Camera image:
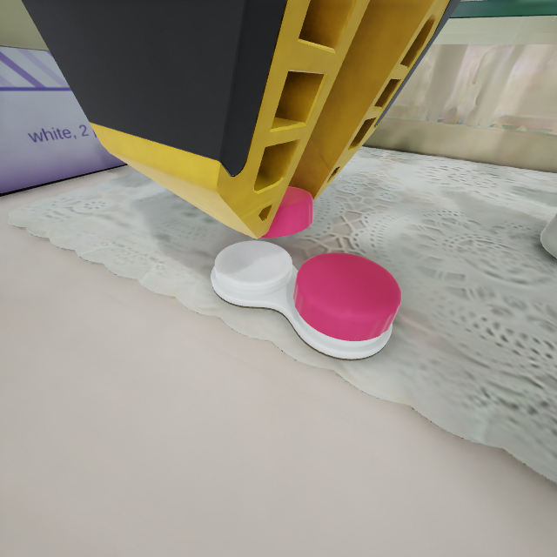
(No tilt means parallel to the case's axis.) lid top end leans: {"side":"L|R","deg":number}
{"side":"L","deg":6}
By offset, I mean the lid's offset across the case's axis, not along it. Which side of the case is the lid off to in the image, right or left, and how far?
Right, 6.8 mm
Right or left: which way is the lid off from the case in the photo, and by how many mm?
Right, 6.8 mm
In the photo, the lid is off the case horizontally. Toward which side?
The right side
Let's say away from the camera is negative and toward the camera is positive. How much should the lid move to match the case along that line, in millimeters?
+12.4 mm
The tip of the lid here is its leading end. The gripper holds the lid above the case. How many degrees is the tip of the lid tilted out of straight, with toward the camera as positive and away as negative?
+4°
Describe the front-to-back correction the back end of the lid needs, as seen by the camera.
Leaning toward the camera
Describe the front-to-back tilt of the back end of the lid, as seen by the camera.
Leaning away from the camera
